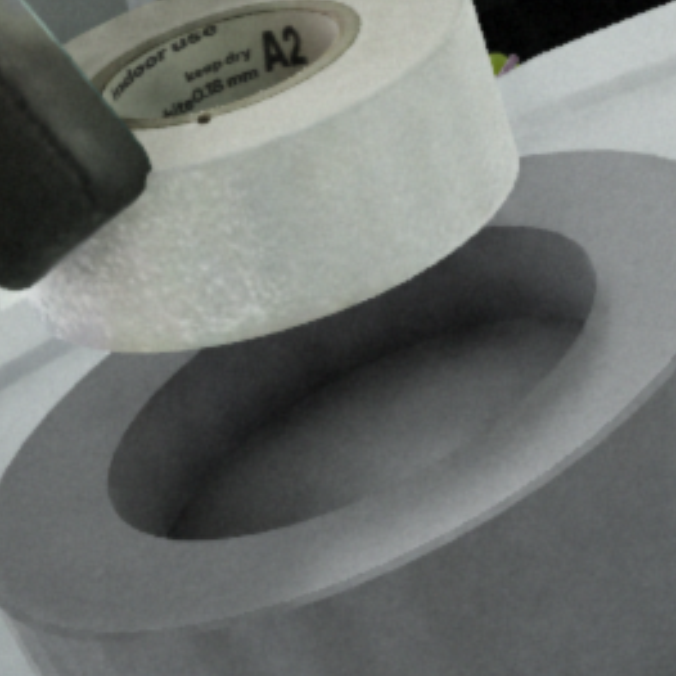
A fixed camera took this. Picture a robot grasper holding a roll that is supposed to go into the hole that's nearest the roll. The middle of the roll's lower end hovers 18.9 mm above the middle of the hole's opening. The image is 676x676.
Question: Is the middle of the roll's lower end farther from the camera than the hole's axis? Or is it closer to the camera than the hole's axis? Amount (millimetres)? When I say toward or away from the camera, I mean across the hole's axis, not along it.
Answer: 0.9 mm farther
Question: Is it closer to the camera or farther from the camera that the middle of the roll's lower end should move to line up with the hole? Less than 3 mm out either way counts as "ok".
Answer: ok
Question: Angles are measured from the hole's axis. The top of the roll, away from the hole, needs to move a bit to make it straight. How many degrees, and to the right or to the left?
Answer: 8° to the left
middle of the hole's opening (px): (349, 377)
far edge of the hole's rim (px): (301, 285)
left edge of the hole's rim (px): (109, 501)
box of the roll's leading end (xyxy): [33, 115, 520, 355]
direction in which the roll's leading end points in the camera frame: [0.29, 0.87, 0.39]
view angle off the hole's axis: 66°
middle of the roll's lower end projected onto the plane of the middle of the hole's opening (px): (348, 374)
